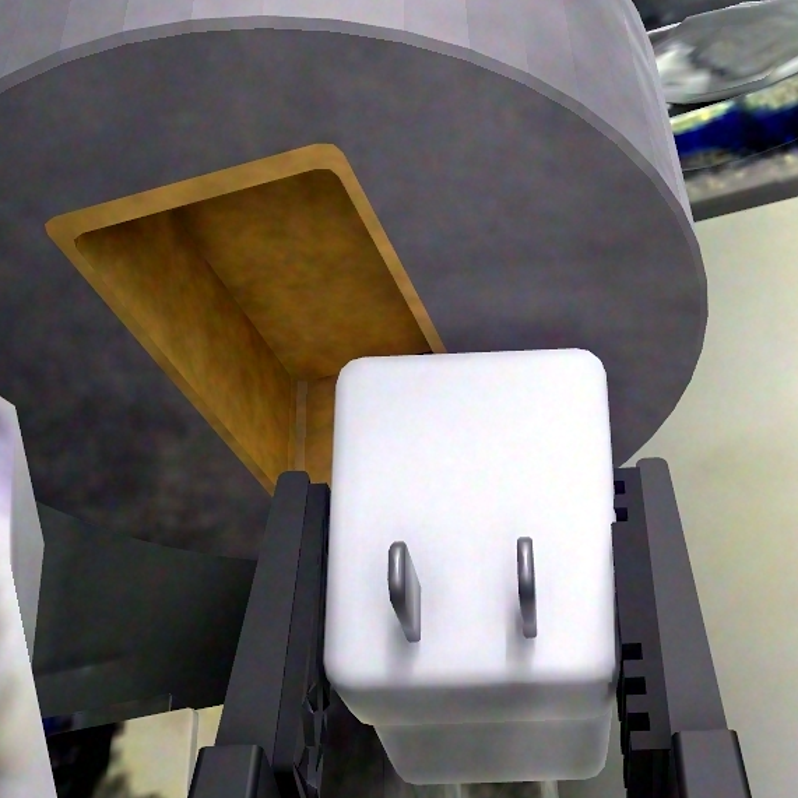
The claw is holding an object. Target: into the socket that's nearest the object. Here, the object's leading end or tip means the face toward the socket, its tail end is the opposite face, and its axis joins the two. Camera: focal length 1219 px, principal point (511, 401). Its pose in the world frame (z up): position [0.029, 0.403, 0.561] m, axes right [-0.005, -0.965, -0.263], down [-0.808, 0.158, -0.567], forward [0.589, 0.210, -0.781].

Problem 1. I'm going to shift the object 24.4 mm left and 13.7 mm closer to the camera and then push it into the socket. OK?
No. Swing the object's tail end 2° right and 11° closer to the camera, pivoting on its leading end. Twist it 13° counterclockwise, as seen from its tail end. Then make that move, and slide it straight in.
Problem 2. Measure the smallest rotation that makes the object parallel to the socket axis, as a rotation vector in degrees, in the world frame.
[-1, 9, 6]
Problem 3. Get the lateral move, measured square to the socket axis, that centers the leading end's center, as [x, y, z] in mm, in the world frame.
[-1.4, 18.7, 20.8]
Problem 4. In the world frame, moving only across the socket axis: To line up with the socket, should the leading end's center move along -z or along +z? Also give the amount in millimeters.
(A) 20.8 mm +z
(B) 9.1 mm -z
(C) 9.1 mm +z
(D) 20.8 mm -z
A
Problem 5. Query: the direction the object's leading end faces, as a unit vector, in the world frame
[0.99, -0.02, 0.16]
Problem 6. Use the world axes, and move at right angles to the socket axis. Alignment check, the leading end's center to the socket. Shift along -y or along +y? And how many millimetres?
+y, 18.7 mm
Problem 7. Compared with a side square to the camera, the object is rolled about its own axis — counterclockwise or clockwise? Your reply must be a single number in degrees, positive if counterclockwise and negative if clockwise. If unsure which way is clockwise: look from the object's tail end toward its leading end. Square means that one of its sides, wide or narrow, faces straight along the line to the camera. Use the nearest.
3
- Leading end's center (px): (484, 453)
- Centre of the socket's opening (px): (307, 363)
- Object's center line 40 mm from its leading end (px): (489, 735)
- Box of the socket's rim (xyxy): [67, 164, 492, 505]
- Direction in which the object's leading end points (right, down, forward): [-0.02, -0.89, 0.45]
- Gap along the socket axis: 6.3 mm
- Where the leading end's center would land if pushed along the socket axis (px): (482, 418)
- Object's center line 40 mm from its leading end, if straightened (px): (505, 717)
